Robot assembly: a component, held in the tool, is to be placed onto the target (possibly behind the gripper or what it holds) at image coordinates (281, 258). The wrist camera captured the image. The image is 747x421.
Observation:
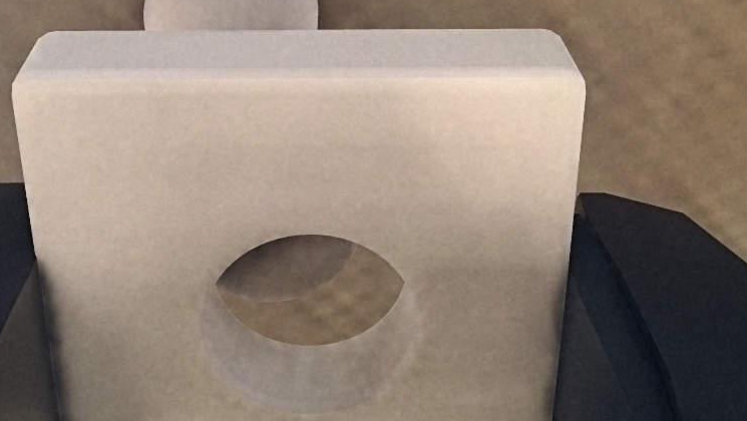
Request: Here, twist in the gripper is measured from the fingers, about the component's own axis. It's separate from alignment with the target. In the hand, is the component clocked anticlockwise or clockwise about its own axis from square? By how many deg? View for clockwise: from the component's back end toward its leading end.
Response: 0.7 degrees anticlockwise

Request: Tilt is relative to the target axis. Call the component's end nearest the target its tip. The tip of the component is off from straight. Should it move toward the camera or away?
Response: toward

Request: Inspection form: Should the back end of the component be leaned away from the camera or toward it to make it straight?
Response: The back end should be leaned 3.8° away from the camera.

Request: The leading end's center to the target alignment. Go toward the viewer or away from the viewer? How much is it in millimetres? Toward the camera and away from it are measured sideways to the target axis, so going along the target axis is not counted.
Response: 3 mm away

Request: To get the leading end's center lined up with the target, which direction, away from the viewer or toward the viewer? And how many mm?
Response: 3 mm away

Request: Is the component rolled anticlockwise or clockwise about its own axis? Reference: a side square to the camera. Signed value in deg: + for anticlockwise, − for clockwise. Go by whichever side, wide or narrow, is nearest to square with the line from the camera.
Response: 1.1

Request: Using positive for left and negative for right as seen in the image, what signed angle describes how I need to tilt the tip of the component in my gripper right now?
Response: 7.3°
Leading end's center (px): (305, 260)
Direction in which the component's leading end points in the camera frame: [-0.01, -0.44, 0.90]
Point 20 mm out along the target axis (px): (310, 400)
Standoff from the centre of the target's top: 6 mm
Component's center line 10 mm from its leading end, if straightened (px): (321, 330)
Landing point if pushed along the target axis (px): (297, 226)
